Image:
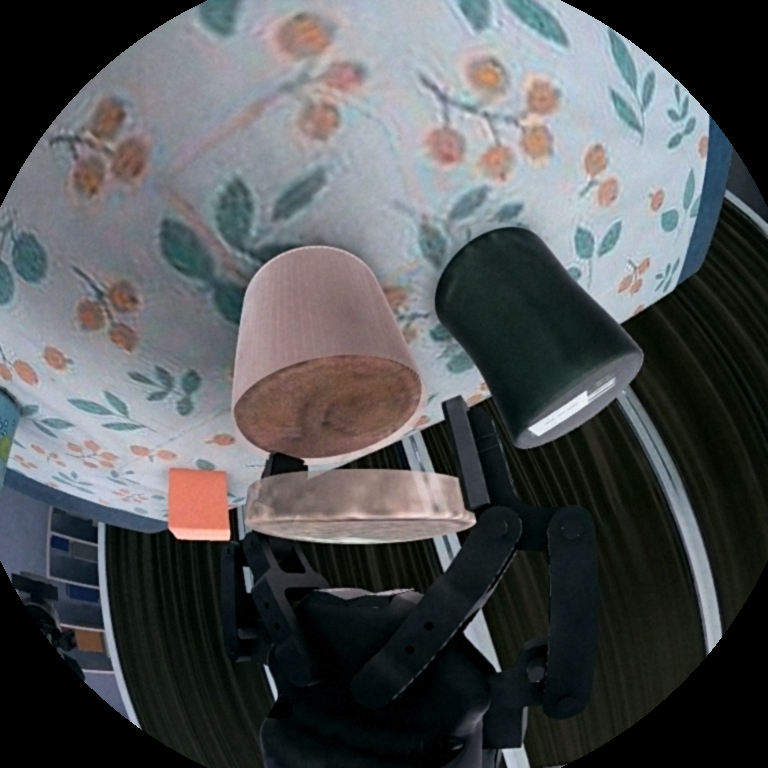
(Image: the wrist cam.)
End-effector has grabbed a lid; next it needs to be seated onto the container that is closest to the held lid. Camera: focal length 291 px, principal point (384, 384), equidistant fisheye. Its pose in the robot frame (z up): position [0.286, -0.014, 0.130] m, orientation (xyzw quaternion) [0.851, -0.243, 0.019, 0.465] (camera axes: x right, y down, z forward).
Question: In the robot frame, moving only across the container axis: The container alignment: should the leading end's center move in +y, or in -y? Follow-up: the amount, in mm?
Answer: 8.7 mm +y

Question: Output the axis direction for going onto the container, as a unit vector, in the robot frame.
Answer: [0.00, 0.00, -1.00]

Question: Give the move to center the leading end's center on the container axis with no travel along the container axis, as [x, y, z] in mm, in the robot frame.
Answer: [0.2, 8.7, 0.0]

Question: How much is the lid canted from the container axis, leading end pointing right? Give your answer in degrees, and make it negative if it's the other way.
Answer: 12

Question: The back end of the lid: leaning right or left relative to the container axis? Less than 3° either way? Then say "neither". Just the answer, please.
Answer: Left

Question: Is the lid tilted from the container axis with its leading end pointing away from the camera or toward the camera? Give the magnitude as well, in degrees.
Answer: 1° toward

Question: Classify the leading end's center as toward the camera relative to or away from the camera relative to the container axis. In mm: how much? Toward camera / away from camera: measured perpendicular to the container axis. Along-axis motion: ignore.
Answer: 7.8 mm away

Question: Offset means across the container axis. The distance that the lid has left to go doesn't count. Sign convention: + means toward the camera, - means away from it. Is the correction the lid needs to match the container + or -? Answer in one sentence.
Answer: The correction is +.

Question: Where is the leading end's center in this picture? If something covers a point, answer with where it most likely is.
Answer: (360, 504)

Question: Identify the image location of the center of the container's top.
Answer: (331, 419)

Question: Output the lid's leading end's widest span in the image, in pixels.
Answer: 224

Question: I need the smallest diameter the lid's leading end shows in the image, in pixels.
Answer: 52

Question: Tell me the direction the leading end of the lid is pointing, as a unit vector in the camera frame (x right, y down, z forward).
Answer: [-0.04, -0.81, 0.58]

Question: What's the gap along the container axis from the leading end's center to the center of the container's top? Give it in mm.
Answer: 33.4 mm

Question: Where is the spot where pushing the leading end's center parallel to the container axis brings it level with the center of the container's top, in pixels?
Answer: (342, 426)

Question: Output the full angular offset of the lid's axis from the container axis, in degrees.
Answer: 12
